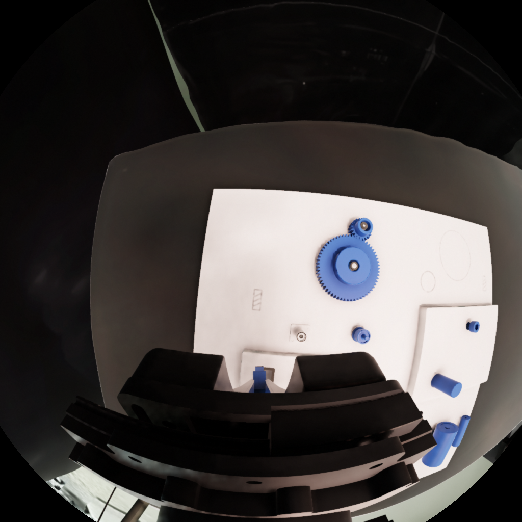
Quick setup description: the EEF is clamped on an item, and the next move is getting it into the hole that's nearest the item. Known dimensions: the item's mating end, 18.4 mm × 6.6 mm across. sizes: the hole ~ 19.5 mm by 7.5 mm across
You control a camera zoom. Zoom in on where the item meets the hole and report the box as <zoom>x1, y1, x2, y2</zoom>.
<zoom>220, 320, 320, 420</zoom>
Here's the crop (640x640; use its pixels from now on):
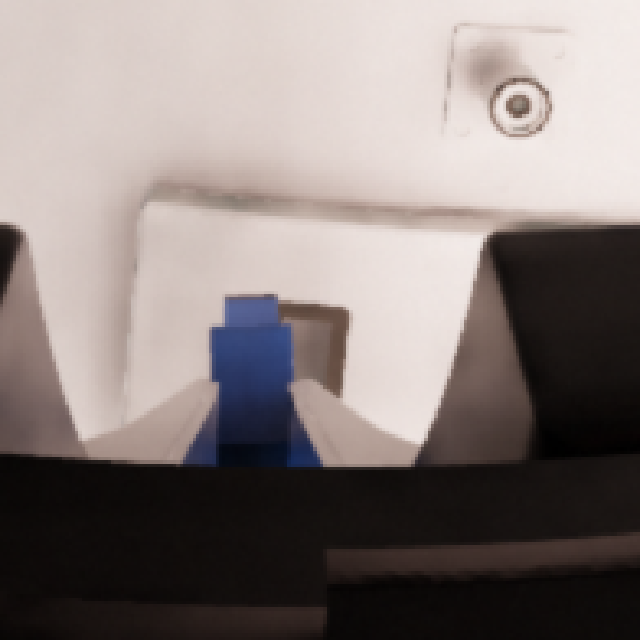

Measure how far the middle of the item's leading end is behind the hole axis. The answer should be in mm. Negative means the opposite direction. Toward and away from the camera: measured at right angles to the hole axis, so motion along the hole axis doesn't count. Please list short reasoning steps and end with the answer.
Leading end at (253, 354), hole at (299, 380)
Gap along the axis ≈ 21.0 mm
Pushed straight in, it lands at (266, 302)
Its miss has a component of 70.4 px toward the viewer
Scale that way ≈ 6.31 px/mm
Offset = 70.4 / 6.31 = 11.2 mm
Answer: -11.2

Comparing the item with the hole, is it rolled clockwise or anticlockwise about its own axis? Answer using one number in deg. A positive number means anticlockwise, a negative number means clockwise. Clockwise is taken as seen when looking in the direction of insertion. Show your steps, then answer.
Across its leading end, its midline runs from (227, 355) to (279, 353)
Matched to the hole, that would run from (227, 352) to (279, 356)
So it's rolled about 7° anticlockwise
Answer: 7

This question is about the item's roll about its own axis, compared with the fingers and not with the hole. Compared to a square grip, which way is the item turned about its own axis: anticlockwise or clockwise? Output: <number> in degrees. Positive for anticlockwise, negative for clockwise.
3

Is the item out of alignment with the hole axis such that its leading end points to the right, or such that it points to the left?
left

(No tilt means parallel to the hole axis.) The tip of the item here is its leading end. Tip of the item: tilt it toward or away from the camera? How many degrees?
Away, 11°

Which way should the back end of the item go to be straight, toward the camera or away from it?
Toward the camera, by 11°.

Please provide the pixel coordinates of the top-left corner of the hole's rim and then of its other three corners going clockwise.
(279, 316), (332, 322), (318, 441), (266, 436)

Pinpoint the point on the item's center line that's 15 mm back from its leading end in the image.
(253, 420)

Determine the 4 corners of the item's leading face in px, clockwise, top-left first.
(224, 295), (277, 293), (281, 410), (230, 411)

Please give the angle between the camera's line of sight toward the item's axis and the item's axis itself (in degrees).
33°

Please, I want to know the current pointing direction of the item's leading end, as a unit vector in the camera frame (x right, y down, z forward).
[-0.01, -0.04, 1.00]

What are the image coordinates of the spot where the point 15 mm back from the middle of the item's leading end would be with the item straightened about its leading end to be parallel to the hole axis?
(241, 398)

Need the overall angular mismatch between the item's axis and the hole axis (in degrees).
13°
